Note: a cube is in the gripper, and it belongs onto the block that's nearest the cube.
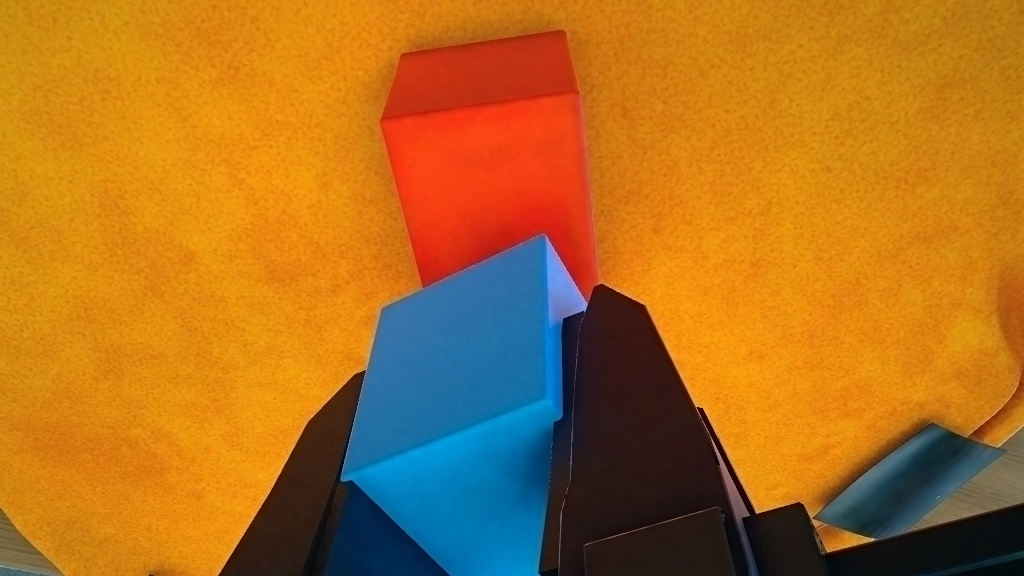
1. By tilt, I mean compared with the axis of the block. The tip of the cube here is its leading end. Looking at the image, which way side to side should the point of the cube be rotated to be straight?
Left

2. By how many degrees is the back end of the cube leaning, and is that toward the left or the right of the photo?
2°, toward the left.

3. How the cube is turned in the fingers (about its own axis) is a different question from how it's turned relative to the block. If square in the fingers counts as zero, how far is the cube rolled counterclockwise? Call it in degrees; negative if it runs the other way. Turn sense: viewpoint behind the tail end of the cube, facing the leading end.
0

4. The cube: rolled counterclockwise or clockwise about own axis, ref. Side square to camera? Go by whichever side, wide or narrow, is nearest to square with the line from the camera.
counterclockwise

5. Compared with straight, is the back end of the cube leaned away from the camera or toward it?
Away from the camera

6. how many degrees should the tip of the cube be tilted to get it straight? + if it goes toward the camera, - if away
-3°

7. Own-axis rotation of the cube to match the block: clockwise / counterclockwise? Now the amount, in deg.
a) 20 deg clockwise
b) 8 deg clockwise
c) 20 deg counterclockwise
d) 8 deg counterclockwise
a

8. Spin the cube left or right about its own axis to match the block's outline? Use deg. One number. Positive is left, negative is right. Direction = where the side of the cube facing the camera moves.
-20
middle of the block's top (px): [508, 274]
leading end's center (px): [509, 344]
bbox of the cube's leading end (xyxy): [374, 231, 634, 434]
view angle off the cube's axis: 42 deg
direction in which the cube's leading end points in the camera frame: [0.02, -0.62, 0.79]
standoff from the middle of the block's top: 17.7 mm
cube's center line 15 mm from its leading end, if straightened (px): [511, 419]
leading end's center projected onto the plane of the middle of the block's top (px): [508, 274]
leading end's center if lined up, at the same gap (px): [509, 344]
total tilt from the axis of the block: 3 deg
